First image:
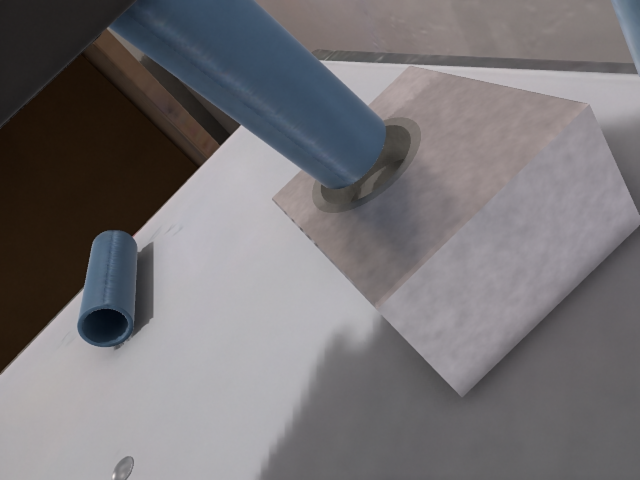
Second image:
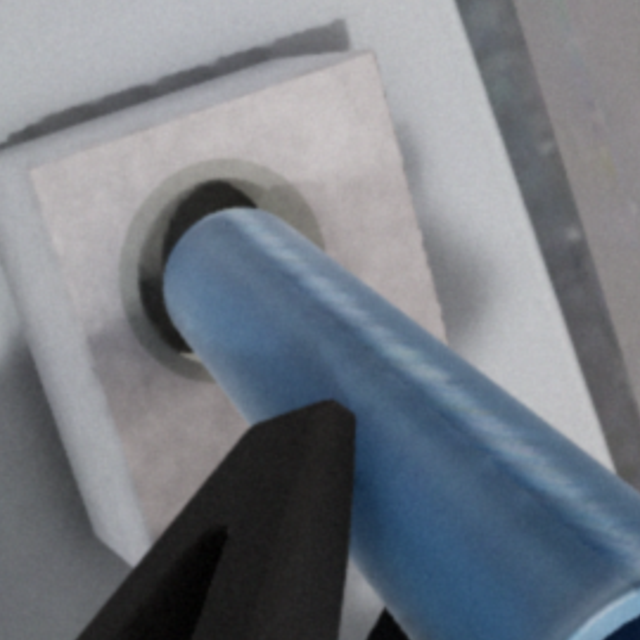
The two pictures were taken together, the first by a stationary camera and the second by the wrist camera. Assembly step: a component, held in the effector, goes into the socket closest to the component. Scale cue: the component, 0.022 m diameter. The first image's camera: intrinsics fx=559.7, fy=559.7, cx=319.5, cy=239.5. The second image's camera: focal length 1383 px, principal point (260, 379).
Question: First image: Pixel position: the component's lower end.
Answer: (351, 151)
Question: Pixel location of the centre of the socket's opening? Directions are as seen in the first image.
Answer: (363, 163)
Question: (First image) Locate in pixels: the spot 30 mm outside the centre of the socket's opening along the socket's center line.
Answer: (292, 73)
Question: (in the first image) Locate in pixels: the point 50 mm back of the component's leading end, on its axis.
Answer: (191, 18)
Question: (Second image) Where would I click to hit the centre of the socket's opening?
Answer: (226, 272)
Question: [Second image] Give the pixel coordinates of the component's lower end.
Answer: (237, 282)
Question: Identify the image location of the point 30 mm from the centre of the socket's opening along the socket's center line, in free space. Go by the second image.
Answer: (318, 294)
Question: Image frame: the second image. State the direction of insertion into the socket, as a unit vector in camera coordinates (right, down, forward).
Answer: [-0.42, -0.16, 0.89]
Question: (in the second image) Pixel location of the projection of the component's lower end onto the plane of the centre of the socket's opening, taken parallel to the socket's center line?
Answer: (223, 278)
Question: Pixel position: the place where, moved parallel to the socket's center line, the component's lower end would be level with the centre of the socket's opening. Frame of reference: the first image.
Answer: (363, 166)
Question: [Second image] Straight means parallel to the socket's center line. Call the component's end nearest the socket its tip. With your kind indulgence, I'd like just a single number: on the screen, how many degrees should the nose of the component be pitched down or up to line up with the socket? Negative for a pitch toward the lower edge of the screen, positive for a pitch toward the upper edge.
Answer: -11°
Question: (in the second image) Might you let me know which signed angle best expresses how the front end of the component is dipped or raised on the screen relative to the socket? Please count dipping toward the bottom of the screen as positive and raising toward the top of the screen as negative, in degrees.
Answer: -11°
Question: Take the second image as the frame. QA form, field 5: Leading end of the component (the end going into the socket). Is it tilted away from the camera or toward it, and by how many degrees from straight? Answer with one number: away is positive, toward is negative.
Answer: 6°
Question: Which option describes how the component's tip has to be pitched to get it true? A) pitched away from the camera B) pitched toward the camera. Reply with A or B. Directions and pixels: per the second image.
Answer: B
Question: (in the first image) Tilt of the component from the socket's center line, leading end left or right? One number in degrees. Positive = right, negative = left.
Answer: 10
